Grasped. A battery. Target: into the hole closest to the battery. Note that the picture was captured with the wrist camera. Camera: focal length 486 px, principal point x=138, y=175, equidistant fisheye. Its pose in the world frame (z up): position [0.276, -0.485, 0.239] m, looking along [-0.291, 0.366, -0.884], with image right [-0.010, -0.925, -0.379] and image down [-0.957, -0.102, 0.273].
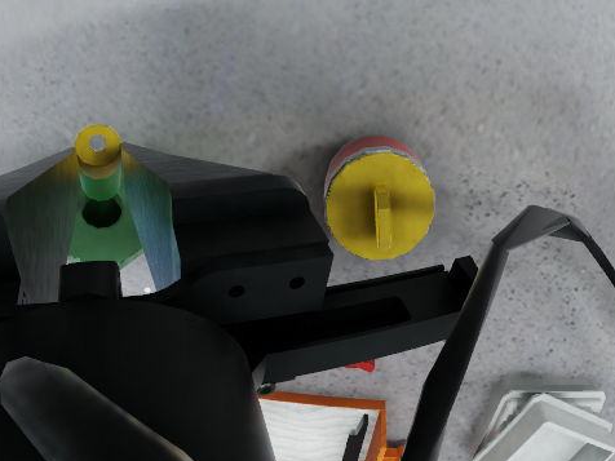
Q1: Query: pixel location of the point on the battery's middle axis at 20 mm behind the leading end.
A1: x=99, y=167

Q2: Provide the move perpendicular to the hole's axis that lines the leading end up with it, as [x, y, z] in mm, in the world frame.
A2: [-5.9, -1.5, 3.8]

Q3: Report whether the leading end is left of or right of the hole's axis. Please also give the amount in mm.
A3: Right, 0.8 mm

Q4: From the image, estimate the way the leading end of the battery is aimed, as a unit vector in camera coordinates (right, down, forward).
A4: [-0.05, 0.32, 0.95]

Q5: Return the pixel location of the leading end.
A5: x=101, y=183

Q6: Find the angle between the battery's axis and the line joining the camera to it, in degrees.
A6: 18 deg

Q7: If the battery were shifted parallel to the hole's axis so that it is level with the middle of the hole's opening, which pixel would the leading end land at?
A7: x=101, y=191

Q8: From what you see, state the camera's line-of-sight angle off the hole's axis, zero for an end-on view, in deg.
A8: 14 deg

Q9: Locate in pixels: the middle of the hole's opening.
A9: x=101, y=206

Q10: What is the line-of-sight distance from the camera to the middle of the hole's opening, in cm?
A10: 22.1 cm

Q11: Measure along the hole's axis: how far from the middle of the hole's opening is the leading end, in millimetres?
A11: Can't tell exactly when looking along the axis: about 4 to 27 mm. A side view would settle it.

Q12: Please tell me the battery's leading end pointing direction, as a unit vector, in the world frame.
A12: [-0.58, 0.36, -0.73]

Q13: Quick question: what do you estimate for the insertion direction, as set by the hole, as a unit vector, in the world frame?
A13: [-0.57, 0.36, -0.74]

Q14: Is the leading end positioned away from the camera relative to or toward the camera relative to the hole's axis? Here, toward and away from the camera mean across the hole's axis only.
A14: Away

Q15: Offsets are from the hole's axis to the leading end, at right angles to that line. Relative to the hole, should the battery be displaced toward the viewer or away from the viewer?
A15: Toward the viewer

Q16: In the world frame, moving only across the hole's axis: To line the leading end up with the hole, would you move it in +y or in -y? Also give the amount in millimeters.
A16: -y, 1.5 mm

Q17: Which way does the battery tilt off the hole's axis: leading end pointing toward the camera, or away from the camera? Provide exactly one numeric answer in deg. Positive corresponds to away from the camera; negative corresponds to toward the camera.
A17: -1

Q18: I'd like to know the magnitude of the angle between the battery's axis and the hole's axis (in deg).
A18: 1 deg
